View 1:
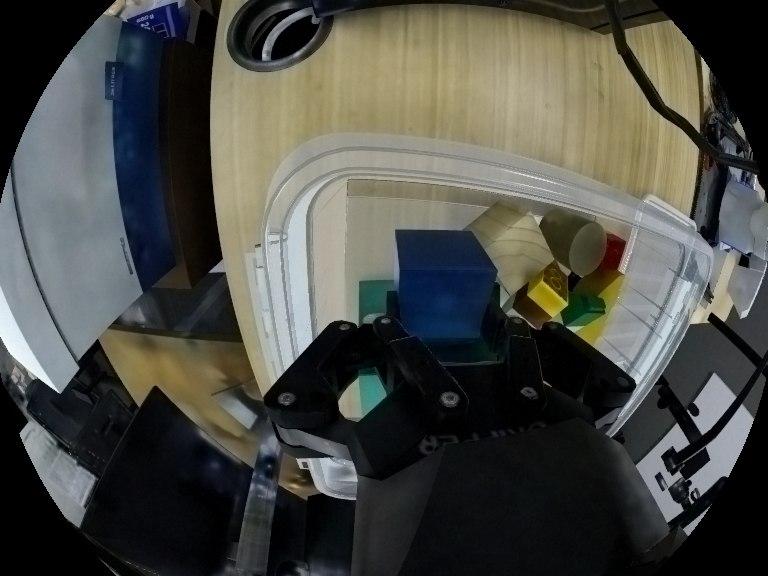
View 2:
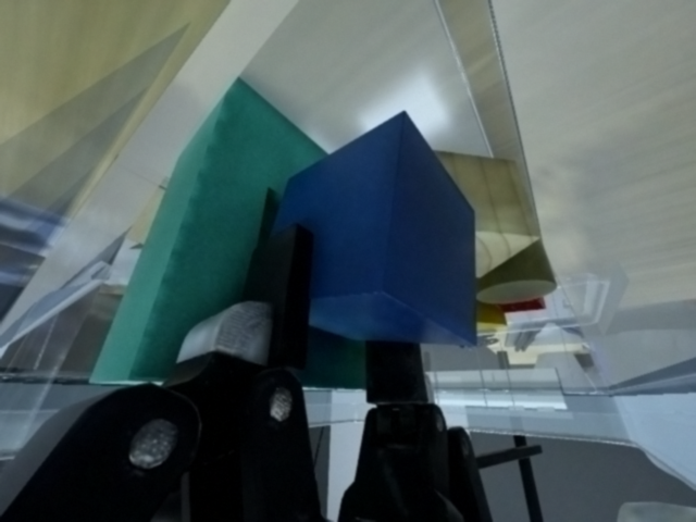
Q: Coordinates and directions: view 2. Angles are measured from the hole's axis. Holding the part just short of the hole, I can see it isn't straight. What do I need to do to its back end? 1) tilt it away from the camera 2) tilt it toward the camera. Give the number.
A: 1
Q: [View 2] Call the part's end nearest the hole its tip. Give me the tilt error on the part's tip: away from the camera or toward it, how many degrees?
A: Away from the camera, 5.3°
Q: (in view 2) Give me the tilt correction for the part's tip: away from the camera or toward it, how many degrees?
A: Toward the camera, 5.3°
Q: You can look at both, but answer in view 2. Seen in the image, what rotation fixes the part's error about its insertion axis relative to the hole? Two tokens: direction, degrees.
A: anticlockwise 3.8
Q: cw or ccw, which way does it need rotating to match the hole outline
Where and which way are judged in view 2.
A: ccw
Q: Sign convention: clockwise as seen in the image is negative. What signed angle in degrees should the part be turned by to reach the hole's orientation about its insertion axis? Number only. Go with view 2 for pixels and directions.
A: 3.8
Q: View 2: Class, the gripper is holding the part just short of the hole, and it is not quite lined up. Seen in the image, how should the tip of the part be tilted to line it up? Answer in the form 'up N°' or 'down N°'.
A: down 6.3°
